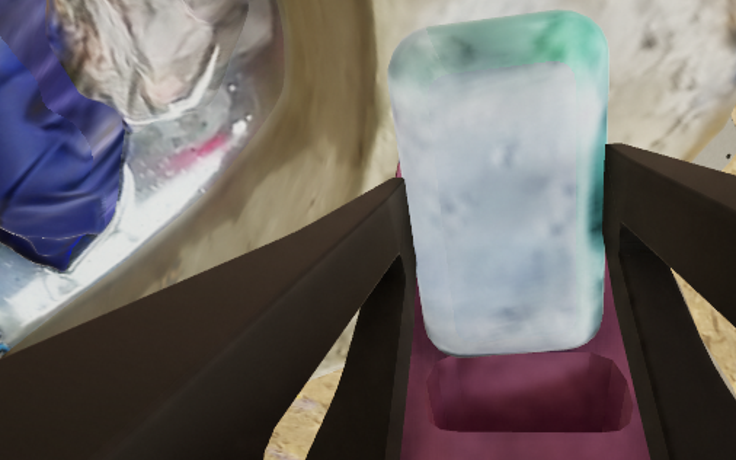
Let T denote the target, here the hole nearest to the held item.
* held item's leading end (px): (513, 341)
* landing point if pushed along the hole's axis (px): (513, 348)
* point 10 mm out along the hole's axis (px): (524, 357)
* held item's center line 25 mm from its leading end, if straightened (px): (510, 249)
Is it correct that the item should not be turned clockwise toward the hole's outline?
No
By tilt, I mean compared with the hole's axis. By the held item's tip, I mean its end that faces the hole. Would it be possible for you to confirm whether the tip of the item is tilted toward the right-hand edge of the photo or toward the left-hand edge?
It is tilted toward the right-hand edge.
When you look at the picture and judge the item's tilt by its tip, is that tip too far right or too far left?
The tip is too far right.
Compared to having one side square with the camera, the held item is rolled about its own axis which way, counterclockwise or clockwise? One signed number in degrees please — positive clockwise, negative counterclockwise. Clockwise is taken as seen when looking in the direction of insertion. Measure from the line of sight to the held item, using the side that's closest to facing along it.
-5
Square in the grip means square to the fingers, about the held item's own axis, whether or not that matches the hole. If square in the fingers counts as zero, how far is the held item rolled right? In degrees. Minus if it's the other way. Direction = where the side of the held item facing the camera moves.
5
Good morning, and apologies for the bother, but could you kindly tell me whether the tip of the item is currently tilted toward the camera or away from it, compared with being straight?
Toward
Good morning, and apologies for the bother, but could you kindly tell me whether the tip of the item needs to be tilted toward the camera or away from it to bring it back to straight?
Away
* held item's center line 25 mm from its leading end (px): (506, 232)
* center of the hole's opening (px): (524, 390)
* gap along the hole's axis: 0.2 cm
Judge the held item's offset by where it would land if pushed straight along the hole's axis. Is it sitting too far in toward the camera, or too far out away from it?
Too far out away from it
